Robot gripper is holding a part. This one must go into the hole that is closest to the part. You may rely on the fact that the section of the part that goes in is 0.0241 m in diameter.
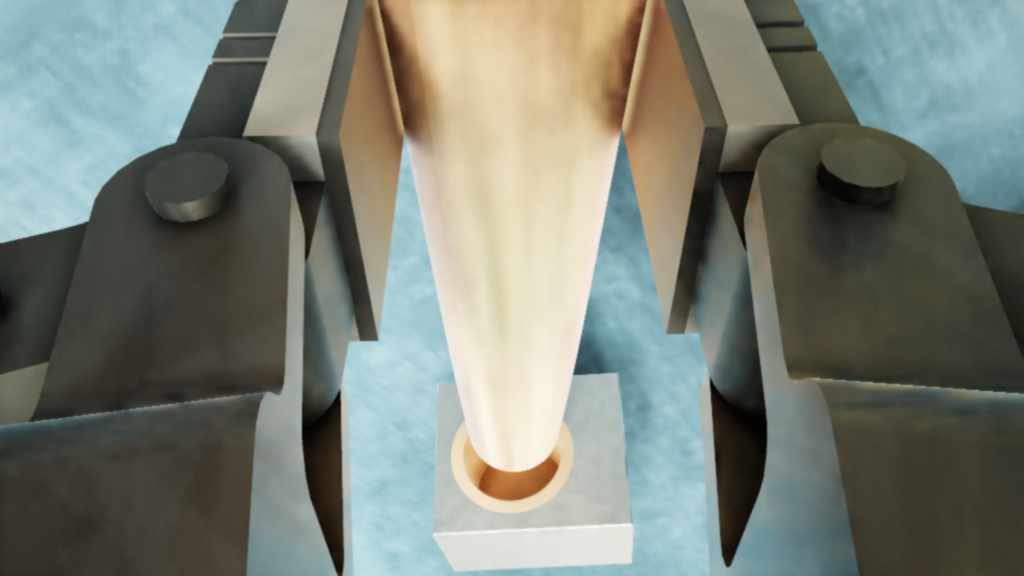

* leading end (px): (513, 427)
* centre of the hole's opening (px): (511, 452)
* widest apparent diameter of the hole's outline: 99 px
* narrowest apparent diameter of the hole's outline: 92 px
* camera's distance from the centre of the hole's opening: 23.7 cm
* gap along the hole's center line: 15.5 mm
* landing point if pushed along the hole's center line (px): (519, 450)
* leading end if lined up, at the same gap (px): (505, 429)
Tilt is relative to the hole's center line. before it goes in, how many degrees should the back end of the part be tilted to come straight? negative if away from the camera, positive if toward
-10°
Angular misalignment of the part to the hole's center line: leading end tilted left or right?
left
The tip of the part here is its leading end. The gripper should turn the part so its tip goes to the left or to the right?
So the tip goes to the right.
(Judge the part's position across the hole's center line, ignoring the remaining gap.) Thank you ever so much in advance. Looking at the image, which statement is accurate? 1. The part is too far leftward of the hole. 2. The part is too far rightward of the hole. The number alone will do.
2
